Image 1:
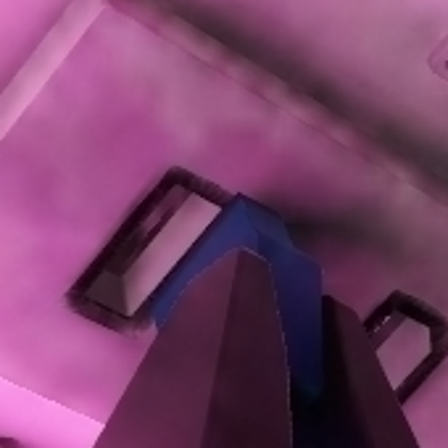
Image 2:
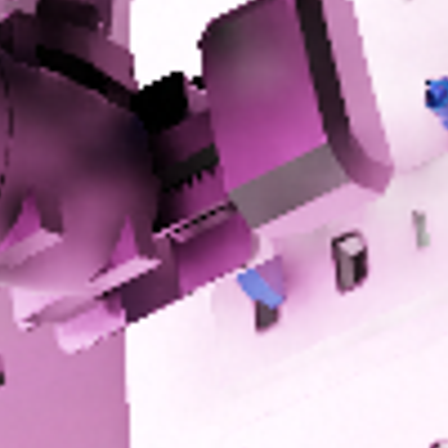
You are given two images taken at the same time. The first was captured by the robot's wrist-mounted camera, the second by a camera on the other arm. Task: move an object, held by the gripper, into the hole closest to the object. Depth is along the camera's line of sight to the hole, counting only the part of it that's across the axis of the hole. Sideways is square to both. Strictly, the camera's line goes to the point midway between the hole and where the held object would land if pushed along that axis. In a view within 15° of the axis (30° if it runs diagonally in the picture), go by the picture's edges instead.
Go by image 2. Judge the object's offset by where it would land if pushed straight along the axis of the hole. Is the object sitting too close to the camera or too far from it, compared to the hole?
Too close
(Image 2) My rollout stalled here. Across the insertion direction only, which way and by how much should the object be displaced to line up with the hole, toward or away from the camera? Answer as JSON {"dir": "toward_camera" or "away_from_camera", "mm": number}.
{"dir": "away_from_camera", "mm": 1}
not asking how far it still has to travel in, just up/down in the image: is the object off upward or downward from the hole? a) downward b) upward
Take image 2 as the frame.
b
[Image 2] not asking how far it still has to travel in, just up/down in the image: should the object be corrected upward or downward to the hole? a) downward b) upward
a
